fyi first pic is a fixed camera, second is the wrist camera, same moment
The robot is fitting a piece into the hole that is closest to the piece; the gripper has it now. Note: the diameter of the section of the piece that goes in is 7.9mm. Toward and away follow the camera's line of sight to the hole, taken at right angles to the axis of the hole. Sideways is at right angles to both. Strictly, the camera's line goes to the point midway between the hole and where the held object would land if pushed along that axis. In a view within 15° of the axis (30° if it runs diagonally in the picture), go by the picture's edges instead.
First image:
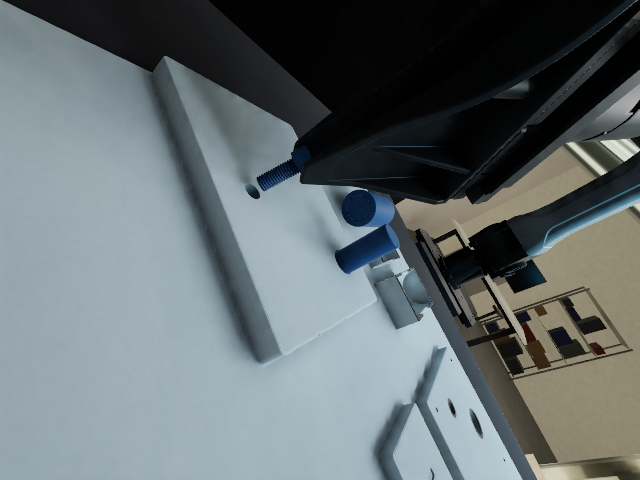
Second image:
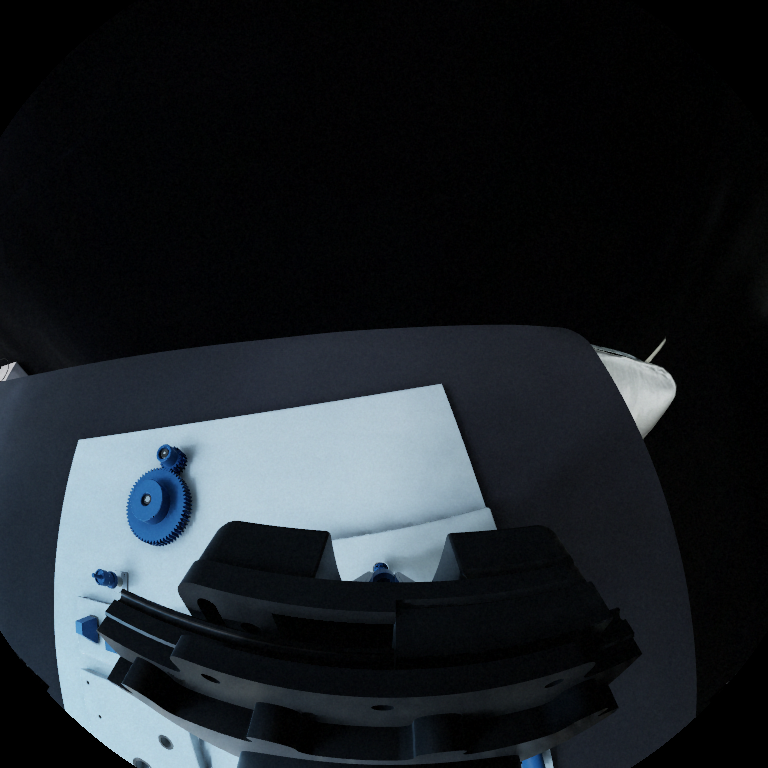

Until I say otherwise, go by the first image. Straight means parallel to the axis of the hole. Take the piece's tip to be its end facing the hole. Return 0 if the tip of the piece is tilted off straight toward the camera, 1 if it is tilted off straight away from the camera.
0

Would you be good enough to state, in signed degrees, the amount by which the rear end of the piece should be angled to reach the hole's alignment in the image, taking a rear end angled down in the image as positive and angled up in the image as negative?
-11°

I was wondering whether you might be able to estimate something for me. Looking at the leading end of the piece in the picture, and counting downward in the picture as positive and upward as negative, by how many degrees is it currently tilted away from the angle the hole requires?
-11°
